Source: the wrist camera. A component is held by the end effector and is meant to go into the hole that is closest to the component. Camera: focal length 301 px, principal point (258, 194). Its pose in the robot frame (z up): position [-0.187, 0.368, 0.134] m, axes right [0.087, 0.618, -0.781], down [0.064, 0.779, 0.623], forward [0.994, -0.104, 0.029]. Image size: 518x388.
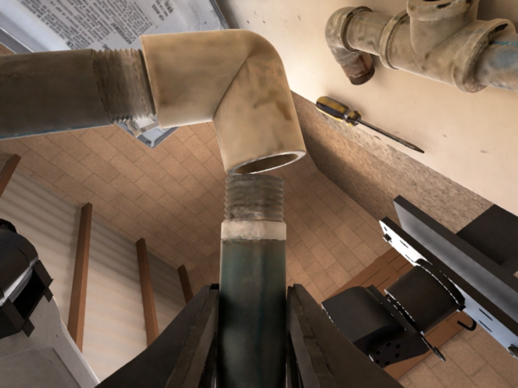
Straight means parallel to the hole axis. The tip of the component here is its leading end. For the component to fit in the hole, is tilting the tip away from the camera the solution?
No
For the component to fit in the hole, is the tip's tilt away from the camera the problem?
Yes
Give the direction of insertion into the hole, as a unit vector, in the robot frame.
[0.00, -0.91, -0.41]
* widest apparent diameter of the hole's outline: 64 px
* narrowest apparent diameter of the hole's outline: 11 px
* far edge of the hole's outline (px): (266, 169)
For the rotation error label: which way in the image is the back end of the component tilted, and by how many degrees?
Left, 15°
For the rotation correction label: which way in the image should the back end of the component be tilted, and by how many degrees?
Right, 15°
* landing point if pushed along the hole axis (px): (252, 169)
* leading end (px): (254, 180)
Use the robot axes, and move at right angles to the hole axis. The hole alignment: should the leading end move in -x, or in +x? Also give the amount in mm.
-x, 2 mm
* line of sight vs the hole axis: 80 degrees
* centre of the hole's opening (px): (266, 164)
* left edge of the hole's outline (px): (235, 172)
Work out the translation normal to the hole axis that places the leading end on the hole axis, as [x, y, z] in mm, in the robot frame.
[-2.2, 2.1, -4.7]
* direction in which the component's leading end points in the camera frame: [0.02, -0.99, 0.17]
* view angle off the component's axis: 78 degrees
